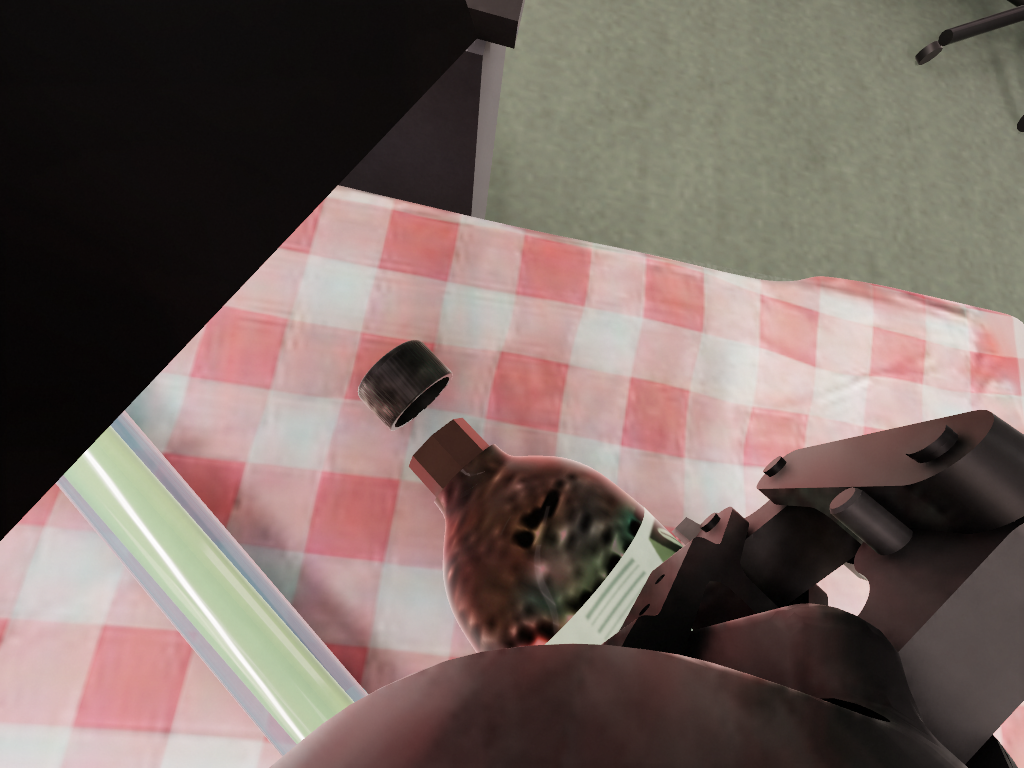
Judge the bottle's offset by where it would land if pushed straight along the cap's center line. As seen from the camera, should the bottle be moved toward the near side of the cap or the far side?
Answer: far
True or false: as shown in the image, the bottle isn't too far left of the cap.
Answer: False
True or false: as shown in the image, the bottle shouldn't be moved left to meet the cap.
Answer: True
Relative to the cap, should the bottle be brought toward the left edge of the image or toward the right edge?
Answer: It should be brought toward the right edge.
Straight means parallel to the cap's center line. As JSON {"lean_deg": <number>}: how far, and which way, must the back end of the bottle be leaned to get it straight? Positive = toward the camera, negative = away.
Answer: {"lean_deg": -6.4}
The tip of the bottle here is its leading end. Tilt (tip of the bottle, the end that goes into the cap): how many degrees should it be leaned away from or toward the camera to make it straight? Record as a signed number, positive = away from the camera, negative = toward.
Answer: -6.4°
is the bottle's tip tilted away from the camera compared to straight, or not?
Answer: yes
